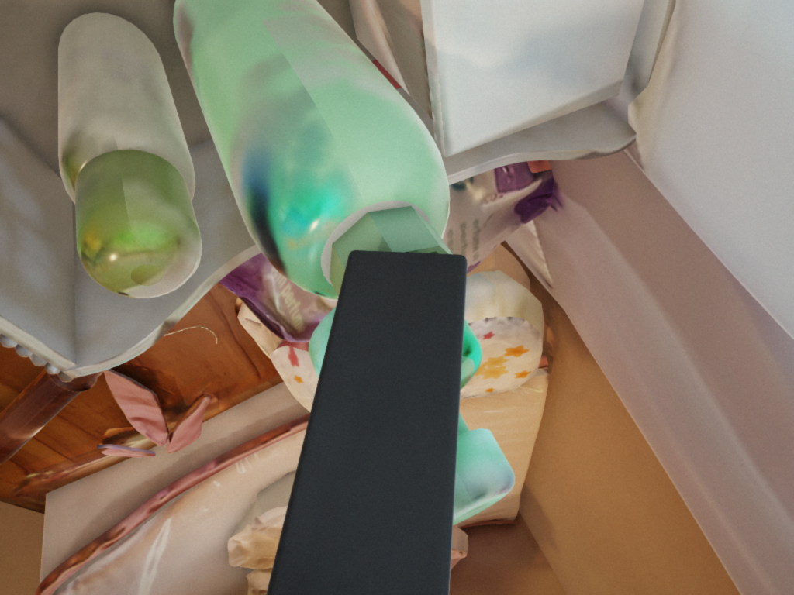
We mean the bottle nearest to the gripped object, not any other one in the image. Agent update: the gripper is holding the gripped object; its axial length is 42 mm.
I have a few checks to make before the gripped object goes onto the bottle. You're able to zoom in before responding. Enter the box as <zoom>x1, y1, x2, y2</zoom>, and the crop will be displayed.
<zoom>120, 40, 590, 510</zoom>
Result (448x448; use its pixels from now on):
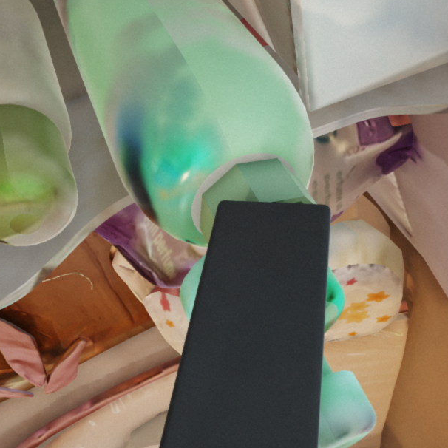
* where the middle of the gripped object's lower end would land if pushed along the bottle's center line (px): [241, 260]
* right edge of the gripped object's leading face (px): [310, 238]

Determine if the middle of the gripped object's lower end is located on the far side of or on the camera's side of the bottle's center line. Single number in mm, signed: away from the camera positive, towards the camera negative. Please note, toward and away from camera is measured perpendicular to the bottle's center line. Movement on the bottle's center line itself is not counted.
0.6
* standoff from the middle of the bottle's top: 3.8 mm
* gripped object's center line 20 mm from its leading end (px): [285, 346]

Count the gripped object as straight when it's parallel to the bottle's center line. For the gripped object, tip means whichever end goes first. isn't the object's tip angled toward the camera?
yes
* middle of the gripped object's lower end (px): [247, 272]
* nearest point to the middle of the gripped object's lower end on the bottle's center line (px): [279, 252]

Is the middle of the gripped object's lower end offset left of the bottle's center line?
yes
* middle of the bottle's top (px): [273, 241]
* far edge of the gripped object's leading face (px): [264, 298]
